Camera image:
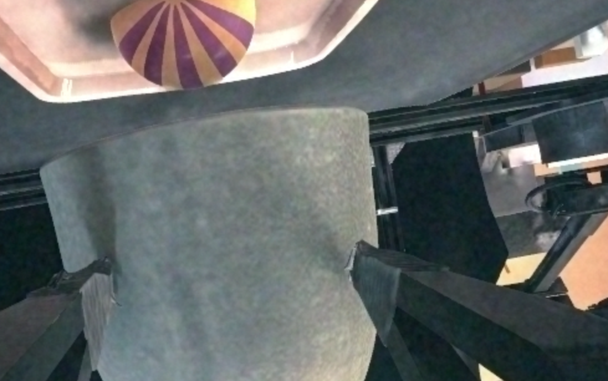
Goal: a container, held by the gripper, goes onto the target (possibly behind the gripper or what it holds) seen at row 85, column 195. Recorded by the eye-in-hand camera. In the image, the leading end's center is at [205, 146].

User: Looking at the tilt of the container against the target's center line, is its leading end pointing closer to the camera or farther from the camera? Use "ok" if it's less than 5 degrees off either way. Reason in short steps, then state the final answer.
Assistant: If it were straight, the container would be seen about 81° from end-on
It's seen about 81° from end-on
Its tail end leans 81 - 81 = 0°
=> ok

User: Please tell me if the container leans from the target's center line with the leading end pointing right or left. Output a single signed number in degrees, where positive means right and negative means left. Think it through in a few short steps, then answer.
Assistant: Leading end at [205, 146]
50 mm back along its center line: [226, 272]
If it were straight, that would be at [227, 272]
The difference has a component of 0.7 px left
At about 2.54 px/mm, that's 0.7 / 2.54 = 0.3 mm
Its tail end leans asin(0.3 / 50) = 0° that way
=> 0
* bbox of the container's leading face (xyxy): [40, 101, 365, 175]
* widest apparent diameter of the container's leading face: 329 px
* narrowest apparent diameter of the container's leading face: 52 px
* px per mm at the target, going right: 2.5
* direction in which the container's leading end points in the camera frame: [-0.16, -0.99, -0.02]
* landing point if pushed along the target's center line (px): [195, 84]
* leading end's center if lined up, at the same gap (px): [206, 146]
